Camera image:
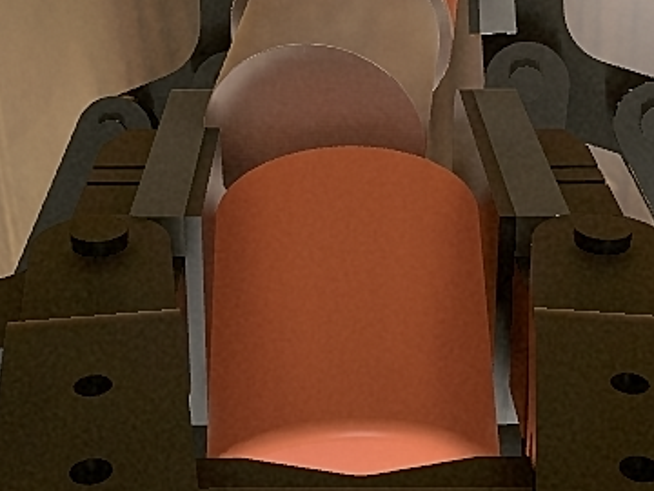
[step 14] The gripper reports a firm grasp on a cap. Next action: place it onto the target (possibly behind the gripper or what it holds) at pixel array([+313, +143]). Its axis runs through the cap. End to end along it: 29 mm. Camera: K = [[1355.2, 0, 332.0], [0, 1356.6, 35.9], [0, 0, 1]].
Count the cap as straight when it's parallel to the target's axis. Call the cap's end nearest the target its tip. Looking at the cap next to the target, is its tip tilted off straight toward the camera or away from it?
Its tip is tilted off toward the camera.

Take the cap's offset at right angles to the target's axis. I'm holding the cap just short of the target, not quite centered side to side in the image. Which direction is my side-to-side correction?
Leftward.

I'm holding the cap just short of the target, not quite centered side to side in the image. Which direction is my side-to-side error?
Rightward.

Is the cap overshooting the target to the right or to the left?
right

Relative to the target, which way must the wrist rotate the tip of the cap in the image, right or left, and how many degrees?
Right, 11 degrees

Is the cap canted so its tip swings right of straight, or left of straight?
Left

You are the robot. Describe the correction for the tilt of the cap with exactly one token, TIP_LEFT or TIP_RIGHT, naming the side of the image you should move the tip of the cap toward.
TIP_RIGHT

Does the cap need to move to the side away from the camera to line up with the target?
No

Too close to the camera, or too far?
Too far.
